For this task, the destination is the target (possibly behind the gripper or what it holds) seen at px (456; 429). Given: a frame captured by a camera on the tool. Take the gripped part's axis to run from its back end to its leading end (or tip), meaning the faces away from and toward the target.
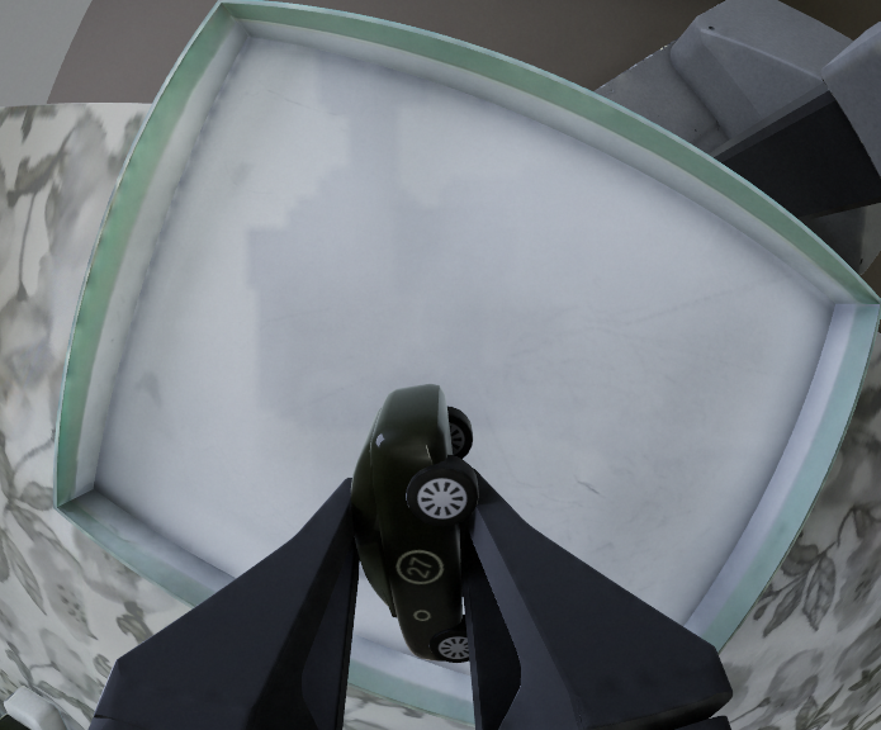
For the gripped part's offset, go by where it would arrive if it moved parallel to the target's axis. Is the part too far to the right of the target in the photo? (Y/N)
N

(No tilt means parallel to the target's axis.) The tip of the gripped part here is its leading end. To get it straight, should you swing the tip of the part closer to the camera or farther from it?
farther

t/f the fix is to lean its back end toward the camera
true

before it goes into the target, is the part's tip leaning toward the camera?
yes

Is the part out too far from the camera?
Yes
